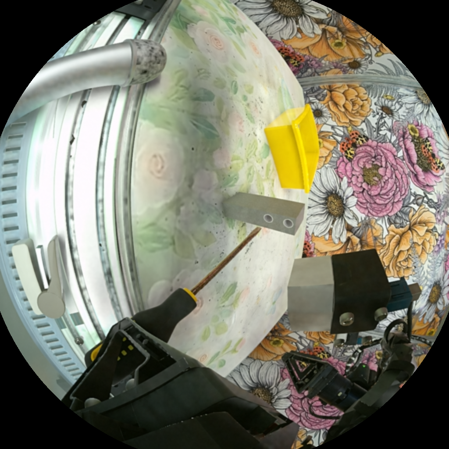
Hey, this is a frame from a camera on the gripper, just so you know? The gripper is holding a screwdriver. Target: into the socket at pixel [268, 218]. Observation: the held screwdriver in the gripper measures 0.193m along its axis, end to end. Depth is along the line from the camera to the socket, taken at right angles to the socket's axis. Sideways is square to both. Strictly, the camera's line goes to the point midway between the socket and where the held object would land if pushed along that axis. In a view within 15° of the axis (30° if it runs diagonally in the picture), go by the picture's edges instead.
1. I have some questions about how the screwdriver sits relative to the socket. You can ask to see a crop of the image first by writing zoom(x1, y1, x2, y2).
zoom(210, 170, 310, 270)
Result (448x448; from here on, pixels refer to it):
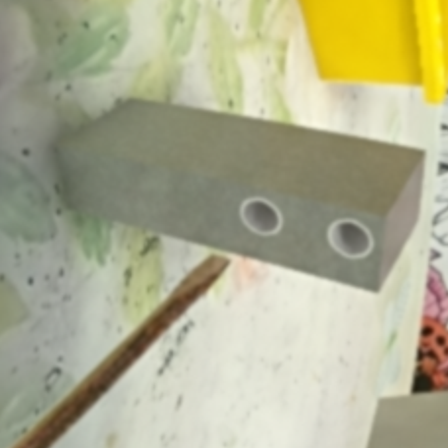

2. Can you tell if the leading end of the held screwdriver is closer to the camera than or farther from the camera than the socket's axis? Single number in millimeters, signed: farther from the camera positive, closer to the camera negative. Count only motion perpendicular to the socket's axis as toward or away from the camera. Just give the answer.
-9.4

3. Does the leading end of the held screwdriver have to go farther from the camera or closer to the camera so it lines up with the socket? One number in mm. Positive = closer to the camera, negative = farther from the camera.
-9.4
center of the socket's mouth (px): (261, 216)
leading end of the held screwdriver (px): (221, 257)
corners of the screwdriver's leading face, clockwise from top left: (211, 253), (231, 258), (231, 262), (211, 257)
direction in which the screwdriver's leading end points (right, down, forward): [0.62, -0.48, 0.62]
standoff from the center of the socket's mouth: 32.8 mm
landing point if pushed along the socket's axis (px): (278, 195)
